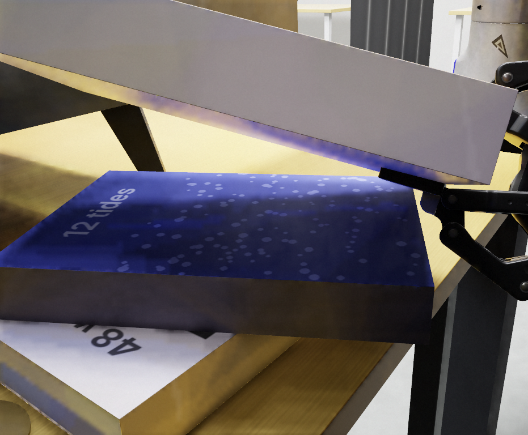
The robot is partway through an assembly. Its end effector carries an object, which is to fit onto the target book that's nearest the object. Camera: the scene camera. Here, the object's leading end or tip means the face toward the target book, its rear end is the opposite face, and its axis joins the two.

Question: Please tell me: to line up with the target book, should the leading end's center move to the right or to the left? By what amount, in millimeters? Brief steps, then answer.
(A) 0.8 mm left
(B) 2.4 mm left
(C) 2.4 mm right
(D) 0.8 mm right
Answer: Leading end at (229, 125), target book at (231, 214)
Gap along the axis ≈ 62.7 mm
Pushed straight on, it lands at (235, 223)
Its miss has a component of 3.7 px to the right
Scale that way ≈ 1.57 px/mm
Offset = 3.7 / 1.57 = 2.4 mm
Answer: B

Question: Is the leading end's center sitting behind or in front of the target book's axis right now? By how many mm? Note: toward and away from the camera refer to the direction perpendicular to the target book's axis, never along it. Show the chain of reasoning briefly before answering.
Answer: Leading end at (229, 125), target book at (231, 214)
Gap along the axis ≈ 62.7 mm
Pushed straight on, it lands at (235, 223)
Its miss has a component of 9.1 px toward the viewer
Scale that way ≈ 0.61 px/mm
Offset = 9.1 / 0.61 = 14.9 mm
Answer: 14.9 mm in front

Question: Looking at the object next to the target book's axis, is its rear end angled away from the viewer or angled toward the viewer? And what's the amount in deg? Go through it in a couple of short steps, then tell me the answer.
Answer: If it were straight, the object would be seen about 76° from end-on
It's seen about 93° from end-on
Its rear end leans 93 - 76 = 17° away from the viewer, so its leading end points toward the viewer
Answer: 17° away

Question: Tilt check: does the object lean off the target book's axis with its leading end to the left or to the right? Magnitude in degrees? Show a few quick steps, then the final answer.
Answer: Leading end at (229, 125)
30 mm back along its center line: (242, 75)
If it were straight, that would be at (225, 73)
The difference has a component of 16.7 px to the right
At about 1.75 px/mm, that's 16.7 / 1.75 = 9.5 mm
Its rear end leans asin(9.5 / 30) = 18° that way, so its leading end points to the left
Answer: 18° left

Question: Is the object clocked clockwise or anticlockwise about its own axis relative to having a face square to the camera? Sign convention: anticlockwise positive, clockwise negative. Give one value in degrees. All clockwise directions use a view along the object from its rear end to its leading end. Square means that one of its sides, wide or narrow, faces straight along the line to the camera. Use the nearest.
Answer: -12

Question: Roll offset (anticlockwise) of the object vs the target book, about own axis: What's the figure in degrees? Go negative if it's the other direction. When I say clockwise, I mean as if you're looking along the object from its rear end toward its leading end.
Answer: 1

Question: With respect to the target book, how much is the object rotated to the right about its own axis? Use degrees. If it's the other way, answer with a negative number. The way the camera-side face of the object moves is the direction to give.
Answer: 1

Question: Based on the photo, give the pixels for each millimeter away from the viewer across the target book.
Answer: 0.6

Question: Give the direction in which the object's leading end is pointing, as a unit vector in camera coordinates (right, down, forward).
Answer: [-0.26, 0.96, 0.08]
